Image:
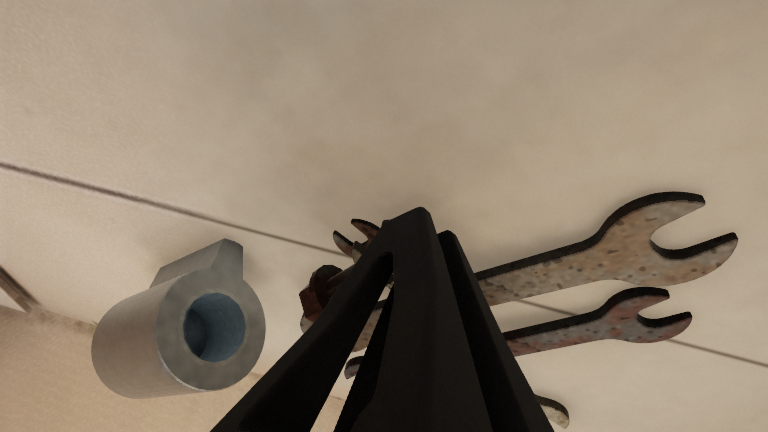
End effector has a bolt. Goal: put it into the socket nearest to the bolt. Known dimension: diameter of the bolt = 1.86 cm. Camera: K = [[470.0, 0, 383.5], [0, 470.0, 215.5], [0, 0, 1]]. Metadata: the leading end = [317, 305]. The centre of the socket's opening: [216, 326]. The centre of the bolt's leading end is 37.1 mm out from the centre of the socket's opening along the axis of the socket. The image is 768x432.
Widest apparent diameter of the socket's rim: 70 px
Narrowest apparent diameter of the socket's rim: 62 px
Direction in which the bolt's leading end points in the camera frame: [-0.73, 0.48, 0.48]
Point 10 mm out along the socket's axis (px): [233, 322]
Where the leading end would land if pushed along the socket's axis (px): [247, 323]
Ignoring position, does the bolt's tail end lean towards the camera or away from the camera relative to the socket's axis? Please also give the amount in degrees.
Away, 5 degrees
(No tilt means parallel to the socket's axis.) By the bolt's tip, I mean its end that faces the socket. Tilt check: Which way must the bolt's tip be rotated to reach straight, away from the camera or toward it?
The tip must be rotated 5° away from the camera.
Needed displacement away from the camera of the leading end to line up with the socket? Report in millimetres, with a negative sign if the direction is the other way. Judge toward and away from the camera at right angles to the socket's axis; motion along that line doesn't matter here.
-11.9
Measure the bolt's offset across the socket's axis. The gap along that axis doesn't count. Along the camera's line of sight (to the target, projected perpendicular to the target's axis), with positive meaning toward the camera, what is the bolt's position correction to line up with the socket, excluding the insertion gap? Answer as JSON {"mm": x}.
{"mm": 11.9}
